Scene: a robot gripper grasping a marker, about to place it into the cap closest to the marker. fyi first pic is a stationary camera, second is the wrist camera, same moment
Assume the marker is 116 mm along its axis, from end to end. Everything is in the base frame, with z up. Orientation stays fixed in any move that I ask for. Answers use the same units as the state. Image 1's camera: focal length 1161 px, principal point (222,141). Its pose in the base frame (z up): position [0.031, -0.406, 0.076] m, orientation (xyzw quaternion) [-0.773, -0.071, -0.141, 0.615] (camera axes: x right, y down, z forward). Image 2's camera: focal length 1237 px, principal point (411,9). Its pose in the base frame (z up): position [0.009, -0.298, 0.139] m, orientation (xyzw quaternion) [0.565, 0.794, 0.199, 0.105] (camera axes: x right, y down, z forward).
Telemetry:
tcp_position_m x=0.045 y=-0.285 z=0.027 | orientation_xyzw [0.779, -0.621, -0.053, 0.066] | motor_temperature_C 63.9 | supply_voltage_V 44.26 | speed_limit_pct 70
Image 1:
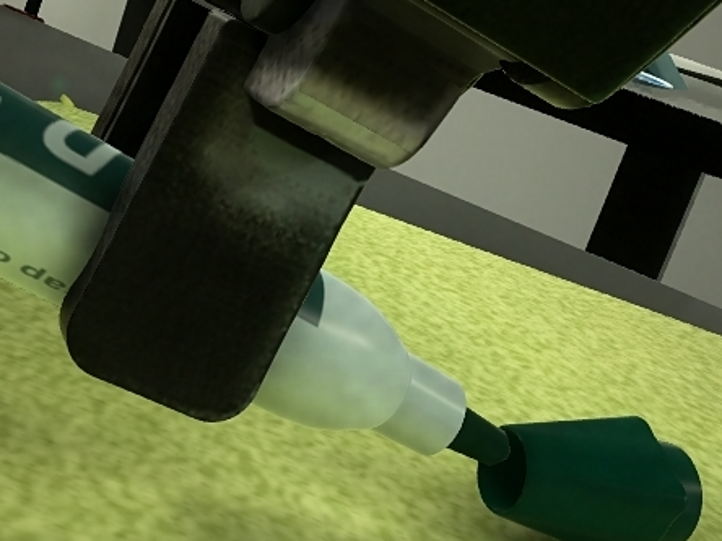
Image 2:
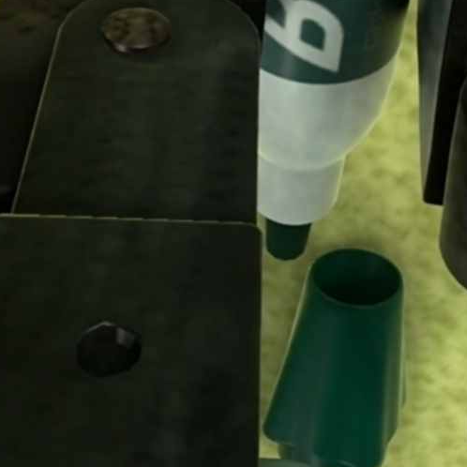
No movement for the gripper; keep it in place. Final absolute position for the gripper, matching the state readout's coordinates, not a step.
x=0.045 y=-0.285 z=0.027
